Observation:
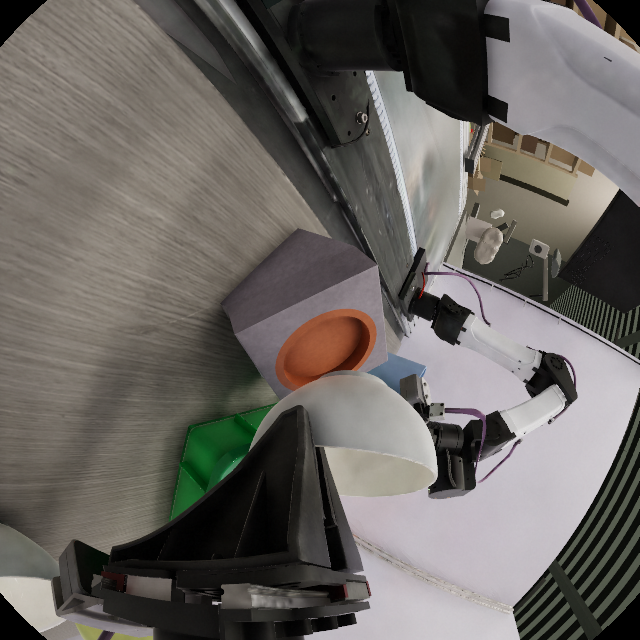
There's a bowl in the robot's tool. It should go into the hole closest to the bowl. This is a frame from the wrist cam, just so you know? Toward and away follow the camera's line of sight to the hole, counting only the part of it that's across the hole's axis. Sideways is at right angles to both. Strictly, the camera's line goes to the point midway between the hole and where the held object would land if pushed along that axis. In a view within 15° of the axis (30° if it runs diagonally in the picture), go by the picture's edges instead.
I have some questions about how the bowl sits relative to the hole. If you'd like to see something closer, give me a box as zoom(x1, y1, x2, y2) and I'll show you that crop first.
zoom(220, 240, 510, 530)
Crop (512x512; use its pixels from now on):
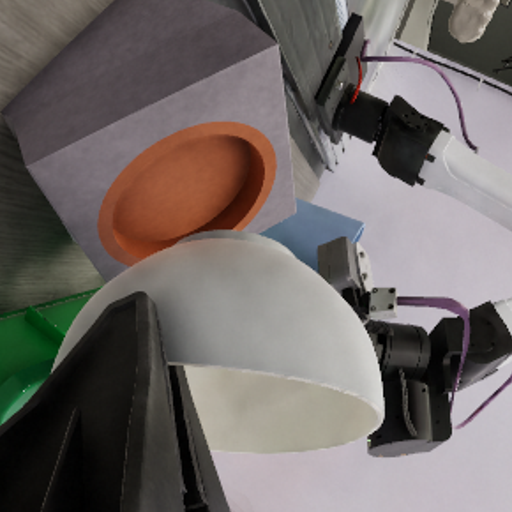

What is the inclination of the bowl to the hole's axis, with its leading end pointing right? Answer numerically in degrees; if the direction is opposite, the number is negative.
33

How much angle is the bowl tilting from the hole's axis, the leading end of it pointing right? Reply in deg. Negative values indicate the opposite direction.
33

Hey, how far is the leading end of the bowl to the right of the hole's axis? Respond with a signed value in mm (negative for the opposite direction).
-0.1
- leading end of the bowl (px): (232, 267)
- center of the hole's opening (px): (192, 203)
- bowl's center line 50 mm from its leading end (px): (218, 379)
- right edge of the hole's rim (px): (262, 157)
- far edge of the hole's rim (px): (216, 241)
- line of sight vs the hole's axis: 52 degrees
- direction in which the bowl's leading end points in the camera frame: [0.17, -0.70, 0.70]
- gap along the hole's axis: 40.5 mm
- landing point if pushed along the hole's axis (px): (192, 203)
